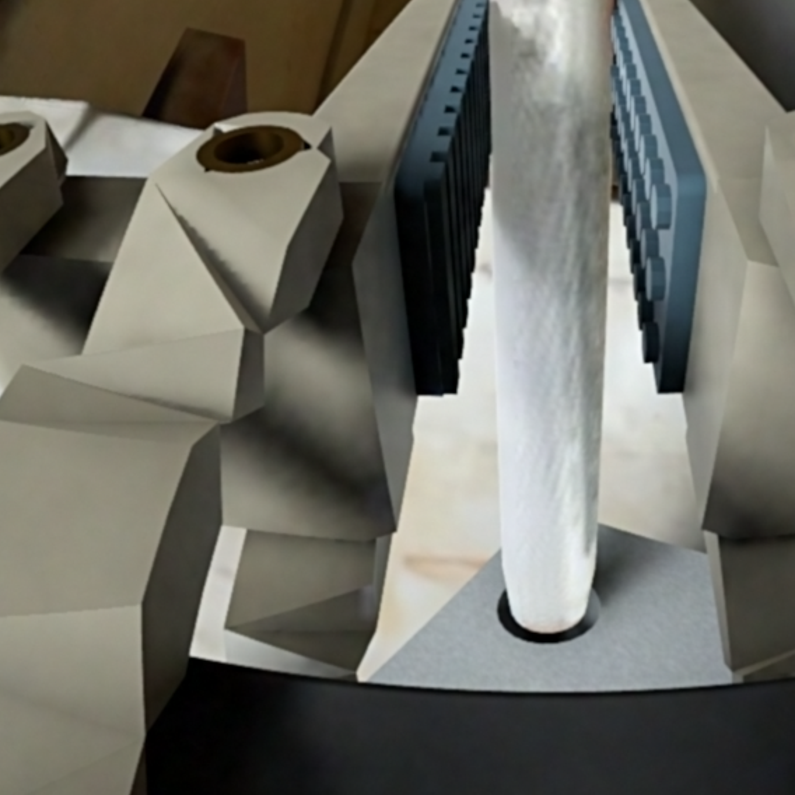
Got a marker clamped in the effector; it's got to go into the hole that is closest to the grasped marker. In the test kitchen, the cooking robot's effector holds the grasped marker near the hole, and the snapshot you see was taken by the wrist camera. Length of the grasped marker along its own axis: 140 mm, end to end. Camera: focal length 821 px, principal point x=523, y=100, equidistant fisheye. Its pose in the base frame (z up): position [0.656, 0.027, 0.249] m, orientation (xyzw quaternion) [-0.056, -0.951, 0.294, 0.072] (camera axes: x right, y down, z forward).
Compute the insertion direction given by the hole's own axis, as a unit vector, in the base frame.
[0.00, 0.70, -0.72]

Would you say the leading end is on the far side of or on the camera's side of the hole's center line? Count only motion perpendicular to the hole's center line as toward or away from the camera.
Camera's side

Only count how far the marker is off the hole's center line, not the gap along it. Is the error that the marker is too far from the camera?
No

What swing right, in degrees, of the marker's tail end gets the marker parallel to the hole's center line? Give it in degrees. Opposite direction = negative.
-1

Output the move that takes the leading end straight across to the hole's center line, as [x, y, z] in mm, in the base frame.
[-0.4, -1.4, -1.3]

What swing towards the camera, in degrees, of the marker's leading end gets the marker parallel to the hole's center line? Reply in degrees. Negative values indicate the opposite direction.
1

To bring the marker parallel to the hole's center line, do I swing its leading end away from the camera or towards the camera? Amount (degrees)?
1 degree towards

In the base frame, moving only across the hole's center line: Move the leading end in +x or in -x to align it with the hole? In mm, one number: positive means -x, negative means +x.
0.4

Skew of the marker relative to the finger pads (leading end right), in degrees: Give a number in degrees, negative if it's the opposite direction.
0
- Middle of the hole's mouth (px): x=547, y=605
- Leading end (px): x=547, y=608
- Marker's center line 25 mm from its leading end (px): x=547, y=501
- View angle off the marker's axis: 42 degrees
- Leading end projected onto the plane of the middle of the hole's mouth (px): x=547, y=613
